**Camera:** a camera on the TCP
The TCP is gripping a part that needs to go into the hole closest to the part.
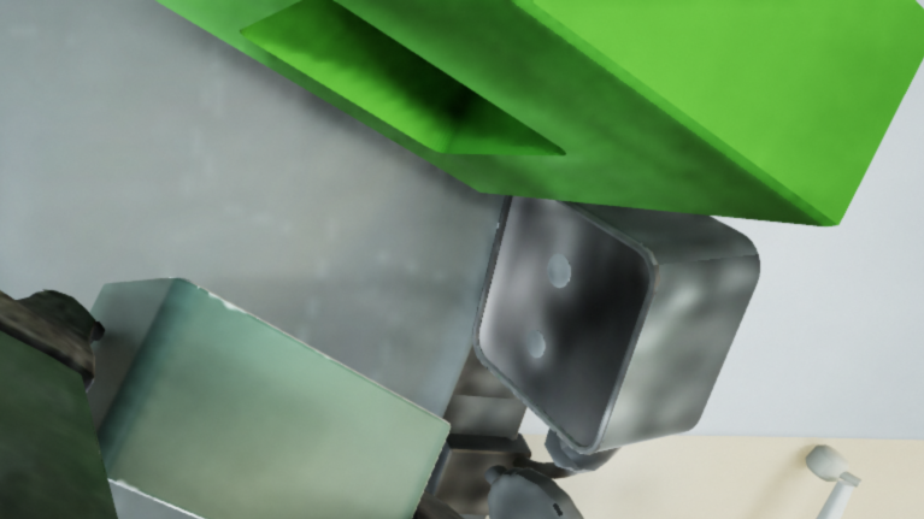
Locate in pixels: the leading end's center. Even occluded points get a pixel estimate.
(267, 348)
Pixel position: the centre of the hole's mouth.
(391, 89)
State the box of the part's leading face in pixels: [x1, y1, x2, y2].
[101, 273, 460, 426]
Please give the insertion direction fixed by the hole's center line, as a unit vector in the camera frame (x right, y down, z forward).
[0.43, -0.90, -0.04]
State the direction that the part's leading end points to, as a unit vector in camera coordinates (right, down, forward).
[0.41, -0.90, 0.16]
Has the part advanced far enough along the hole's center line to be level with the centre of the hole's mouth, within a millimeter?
No
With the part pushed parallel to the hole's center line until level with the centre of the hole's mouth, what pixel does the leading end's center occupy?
(401, 67)
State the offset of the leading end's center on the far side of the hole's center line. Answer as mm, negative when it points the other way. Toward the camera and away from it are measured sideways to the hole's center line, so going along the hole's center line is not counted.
-12
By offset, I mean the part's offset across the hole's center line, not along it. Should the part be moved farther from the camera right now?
Yes
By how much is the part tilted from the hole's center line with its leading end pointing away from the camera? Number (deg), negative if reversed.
12
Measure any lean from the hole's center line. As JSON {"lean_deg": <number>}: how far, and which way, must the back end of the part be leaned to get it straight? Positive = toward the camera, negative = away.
{"lean_deg": -12}
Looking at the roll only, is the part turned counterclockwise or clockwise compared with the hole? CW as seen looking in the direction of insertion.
Clockwise
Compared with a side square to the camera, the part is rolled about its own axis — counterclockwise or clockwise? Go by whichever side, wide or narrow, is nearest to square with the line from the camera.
Clockwise
